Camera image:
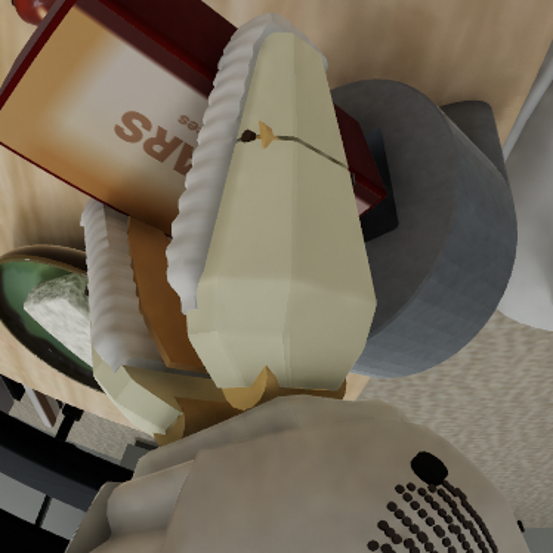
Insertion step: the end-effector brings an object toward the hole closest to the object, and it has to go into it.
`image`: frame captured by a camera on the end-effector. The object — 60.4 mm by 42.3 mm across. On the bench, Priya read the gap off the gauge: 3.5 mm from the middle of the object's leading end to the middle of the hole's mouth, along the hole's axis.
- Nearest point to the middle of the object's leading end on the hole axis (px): (316, 204)
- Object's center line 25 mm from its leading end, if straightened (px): (270, 177)
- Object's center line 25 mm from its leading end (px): (268, 175)

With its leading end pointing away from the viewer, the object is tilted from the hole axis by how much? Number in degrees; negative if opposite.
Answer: -5

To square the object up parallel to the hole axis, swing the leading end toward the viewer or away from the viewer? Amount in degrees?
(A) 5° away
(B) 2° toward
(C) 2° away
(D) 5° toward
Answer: A

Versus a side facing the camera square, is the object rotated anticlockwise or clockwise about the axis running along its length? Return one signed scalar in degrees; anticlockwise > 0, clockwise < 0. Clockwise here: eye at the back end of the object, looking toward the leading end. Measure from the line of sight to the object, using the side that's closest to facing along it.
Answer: -31

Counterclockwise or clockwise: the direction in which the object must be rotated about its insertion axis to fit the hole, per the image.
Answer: clockwise

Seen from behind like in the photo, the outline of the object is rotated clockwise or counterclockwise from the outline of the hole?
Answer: counterclockwise

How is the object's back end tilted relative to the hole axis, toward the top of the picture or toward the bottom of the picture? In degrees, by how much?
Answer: 0°
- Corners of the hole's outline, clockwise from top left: (262, 191), (380, 126), (399, 227), (264, 285)
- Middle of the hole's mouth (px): (321, 207)
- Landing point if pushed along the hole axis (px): (321, 207)
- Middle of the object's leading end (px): (315, 204)
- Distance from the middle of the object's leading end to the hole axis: 0.4 mm
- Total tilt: 5°
